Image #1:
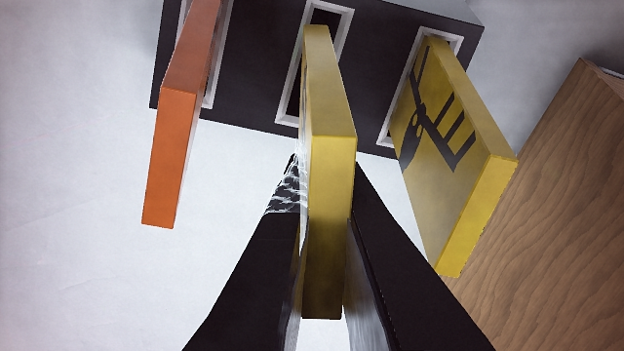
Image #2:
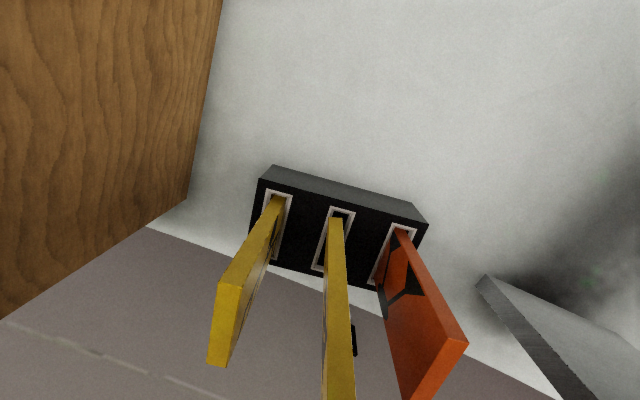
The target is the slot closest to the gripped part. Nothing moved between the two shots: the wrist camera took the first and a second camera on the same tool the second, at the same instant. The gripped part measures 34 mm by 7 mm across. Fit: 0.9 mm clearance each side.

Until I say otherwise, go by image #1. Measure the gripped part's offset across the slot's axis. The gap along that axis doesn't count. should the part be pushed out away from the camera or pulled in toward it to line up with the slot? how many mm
pulled in toward the camera, 2.1 mm

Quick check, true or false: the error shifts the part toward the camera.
False

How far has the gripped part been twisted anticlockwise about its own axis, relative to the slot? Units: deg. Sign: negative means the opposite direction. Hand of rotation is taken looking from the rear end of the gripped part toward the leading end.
+11

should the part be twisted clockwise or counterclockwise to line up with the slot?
clockwise

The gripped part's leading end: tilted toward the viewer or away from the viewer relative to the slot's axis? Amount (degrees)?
10 degrees away

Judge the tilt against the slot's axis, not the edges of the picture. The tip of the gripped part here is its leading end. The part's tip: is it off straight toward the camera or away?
Away, by 10°.

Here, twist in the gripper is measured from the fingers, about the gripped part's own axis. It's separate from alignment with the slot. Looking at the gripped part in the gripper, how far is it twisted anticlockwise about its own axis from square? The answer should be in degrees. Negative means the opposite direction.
-1
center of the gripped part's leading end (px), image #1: (312, 82)
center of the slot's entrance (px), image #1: (312, 68)
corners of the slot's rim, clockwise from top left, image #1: (311, 5), (346, 13), (313, 125), (281, 119)
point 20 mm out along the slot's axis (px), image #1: (315, 98)
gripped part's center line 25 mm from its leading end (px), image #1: (315, 107)
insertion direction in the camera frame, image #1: [-0.04, -0.55, 0.83]
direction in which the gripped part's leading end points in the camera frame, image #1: [-0.03, -0.41, 0.91]
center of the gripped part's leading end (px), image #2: (332, 243)
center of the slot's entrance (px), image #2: (332, 242)
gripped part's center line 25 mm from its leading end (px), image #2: (333, 280)
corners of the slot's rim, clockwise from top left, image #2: (332, 209), (351, 214), (331, 271), (314, 267)
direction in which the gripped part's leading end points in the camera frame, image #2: [0.03, -0.51, 0.86]
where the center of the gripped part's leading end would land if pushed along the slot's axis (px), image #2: (332, 238)
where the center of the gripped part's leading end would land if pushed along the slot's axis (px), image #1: (311, 75)

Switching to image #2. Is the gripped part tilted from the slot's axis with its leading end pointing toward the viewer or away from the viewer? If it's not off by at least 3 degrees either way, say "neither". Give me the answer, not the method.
toward

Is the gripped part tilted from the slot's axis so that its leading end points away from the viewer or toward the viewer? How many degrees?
10 degrees toward
